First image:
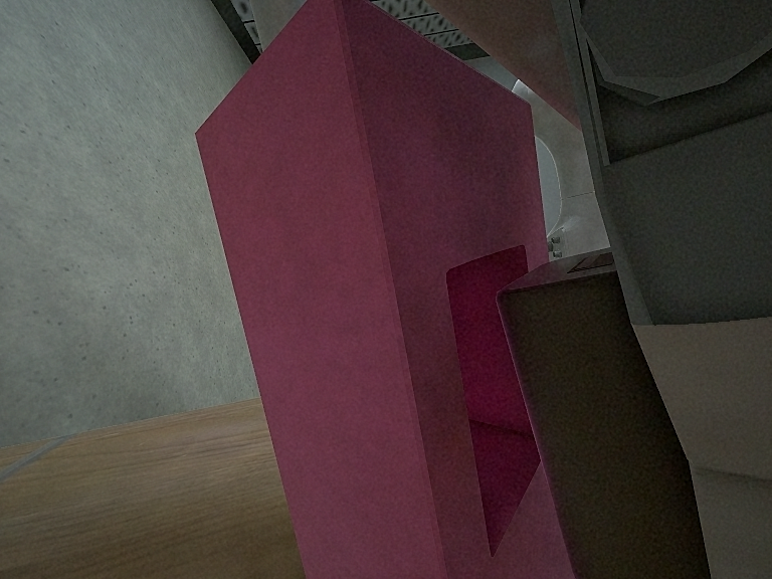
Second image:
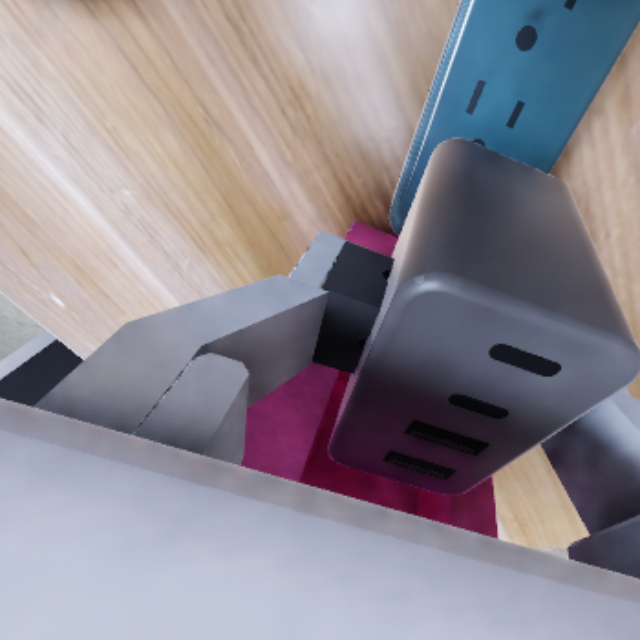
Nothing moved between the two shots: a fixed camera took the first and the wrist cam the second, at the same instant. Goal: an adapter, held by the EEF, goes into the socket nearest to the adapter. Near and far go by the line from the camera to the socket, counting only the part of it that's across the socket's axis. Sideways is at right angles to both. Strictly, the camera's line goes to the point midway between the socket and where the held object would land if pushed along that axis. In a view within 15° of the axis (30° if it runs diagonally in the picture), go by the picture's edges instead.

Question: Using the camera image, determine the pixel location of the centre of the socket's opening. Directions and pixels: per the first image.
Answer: [510, 377]
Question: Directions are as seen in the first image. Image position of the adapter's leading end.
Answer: [551, 397]
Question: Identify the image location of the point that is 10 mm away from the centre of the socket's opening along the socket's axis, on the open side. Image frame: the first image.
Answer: [571, 385]
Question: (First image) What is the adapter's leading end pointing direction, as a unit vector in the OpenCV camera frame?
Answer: [-0.71, 0.18, 0.67]
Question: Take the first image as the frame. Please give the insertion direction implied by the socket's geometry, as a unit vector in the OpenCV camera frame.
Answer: [-0.73, 0.05, 0.68]
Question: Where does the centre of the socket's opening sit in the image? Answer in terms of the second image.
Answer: [392, 414]
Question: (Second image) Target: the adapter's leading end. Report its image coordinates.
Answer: [406, 393]
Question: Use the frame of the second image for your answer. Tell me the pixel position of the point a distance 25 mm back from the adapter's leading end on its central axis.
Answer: [447, 331]
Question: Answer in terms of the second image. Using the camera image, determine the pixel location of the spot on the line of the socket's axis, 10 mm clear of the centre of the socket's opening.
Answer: [406, 391]
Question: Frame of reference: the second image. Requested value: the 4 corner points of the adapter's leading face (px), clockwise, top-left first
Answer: [374, 315], [458, 345], [449, 499], [329, 464]
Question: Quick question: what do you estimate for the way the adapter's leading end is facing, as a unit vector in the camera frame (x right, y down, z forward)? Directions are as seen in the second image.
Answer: [-0.32, 0.65, 0.69]
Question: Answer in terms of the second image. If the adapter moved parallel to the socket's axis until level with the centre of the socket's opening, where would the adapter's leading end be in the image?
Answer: [396, 408]
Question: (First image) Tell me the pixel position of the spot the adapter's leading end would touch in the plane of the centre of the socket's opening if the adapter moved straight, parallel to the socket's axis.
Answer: [510, 390]
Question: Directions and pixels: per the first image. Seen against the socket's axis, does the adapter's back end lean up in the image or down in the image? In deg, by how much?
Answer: 7° up
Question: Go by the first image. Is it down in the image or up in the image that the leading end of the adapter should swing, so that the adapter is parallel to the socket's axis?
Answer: Up
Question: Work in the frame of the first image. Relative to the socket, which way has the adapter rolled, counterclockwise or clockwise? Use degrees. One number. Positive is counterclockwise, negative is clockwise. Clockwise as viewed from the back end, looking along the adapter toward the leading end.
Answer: 0
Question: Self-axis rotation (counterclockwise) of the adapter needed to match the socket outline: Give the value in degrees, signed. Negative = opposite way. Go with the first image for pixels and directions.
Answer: 0
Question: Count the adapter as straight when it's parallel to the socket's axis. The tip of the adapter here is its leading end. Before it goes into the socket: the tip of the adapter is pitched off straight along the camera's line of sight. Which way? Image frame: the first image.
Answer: Away from the lens
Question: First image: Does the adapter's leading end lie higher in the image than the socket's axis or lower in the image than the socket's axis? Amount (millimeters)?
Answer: 2.3 mm lower
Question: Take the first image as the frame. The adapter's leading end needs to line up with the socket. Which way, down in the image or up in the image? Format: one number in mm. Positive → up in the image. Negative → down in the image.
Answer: 2.3
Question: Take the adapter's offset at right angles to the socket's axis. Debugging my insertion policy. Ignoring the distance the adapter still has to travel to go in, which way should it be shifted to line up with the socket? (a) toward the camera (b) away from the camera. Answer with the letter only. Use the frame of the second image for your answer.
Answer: a
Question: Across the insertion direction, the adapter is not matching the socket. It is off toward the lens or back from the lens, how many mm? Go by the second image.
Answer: Back from the lens, 2.3 mm.
